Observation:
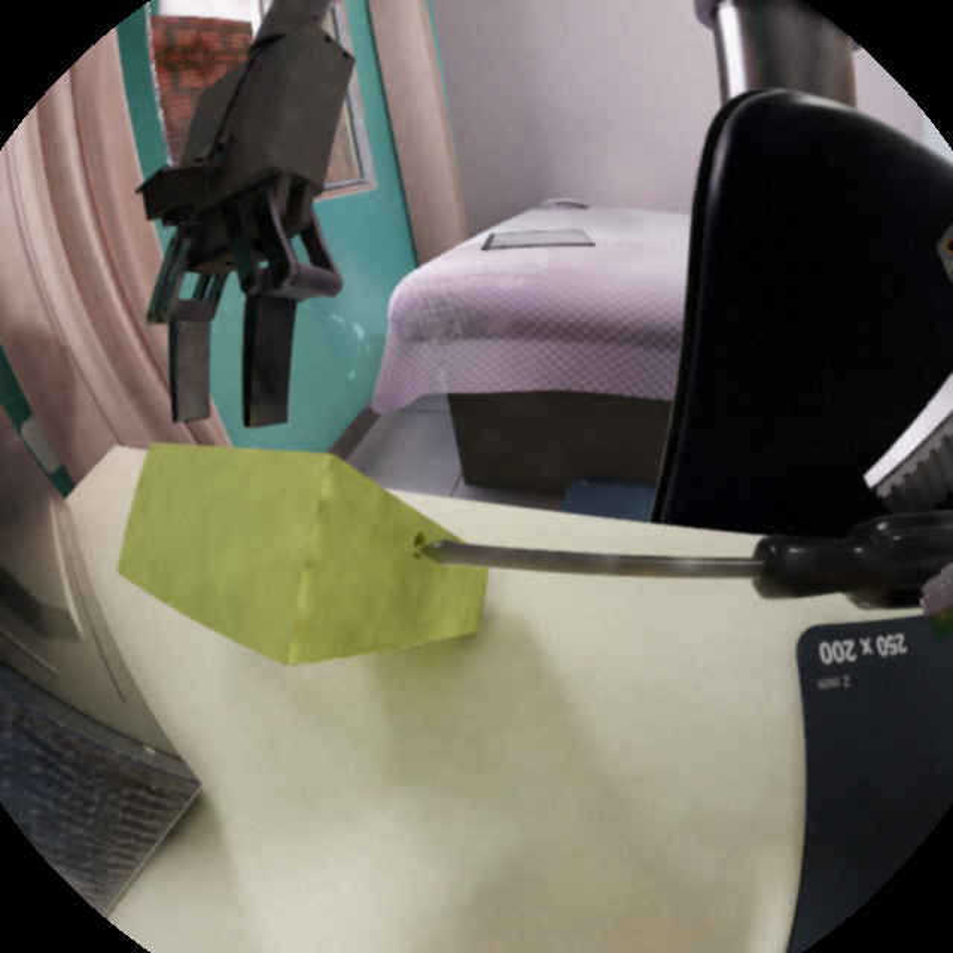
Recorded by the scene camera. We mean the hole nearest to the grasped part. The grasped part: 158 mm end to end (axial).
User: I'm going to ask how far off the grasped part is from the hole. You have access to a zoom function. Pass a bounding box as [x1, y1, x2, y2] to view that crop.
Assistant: [310, 420, 530, 640]
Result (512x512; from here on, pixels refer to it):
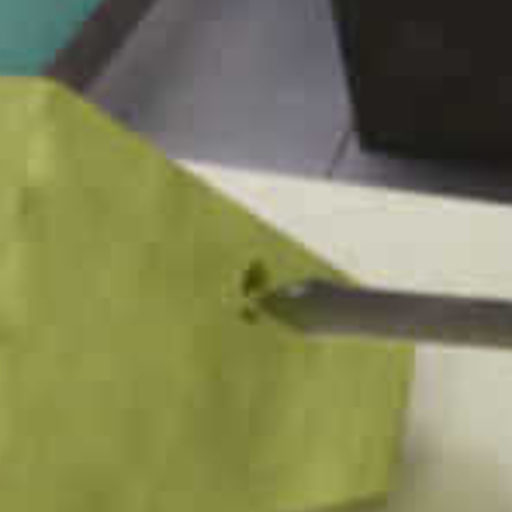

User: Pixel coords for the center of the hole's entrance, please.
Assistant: (254, 292)

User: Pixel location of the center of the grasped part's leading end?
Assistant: (225, 298)

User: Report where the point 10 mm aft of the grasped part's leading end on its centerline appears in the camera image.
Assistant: (352, 311)

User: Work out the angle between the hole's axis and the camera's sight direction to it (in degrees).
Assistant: 68

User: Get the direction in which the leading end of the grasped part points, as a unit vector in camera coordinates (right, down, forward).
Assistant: [-0.98, -0.05, 0.20]

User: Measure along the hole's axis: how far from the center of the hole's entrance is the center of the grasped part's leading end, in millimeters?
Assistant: 2 mm

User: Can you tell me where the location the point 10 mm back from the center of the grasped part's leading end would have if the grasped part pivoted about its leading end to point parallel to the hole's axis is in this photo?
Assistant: (349, 317)

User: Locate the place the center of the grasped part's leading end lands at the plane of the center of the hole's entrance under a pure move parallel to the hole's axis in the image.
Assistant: (203, 294)

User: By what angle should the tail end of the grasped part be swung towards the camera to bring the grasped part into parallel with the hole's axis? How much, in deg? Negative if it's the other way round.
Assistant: +3

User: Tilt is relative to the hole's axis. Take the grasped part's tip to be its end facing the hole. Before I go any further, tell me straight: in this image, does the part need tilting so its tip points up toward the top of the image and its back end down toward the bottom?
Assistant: Yes

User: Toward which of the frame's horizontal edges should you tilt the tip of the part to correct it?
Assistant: Toward the top edge

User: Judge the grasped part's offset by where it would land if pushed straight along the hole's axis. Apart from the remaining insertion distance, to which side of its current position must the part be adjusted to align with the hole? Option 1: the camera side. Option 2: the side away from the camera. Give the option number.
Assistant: 2

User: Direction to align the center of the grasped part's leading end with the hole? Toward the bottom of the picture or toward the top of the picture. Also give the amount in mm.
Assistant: 1 mm up

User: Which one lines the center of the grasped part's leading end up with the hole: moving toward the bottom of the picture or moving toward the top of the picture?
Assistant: up
